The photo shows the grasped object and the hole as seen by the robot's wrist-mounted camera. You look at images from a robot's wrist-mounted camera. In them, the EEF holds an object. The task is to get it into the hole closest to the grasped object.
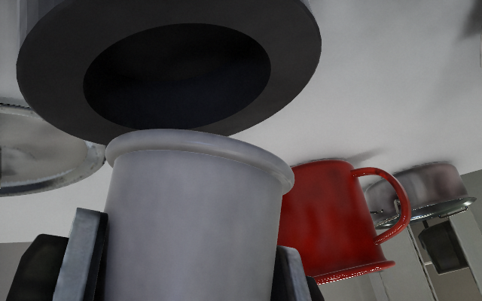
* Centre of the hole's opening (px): (181, 88)
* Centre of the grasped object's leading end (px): (202, 163)
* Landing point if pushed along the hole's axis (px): (188, 89)

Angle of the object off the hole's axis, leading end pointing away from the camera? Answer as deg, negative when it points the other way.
-4

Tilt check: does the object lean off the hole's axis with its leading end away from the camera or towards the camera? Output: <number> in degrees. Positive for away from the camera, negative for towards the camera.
-4
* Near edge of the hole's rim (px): (169, 24)
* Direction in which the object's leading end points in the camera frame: [0.12, -0.93, 0.34]

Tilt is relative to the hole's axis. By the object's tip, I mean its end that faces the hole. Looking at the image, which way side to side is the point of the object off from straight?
Right
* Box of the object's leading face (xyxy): [109, 124, 294, 188]
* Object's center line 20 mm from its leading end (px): (189, 242)
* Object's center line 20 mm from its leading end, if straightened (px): (217, 241)
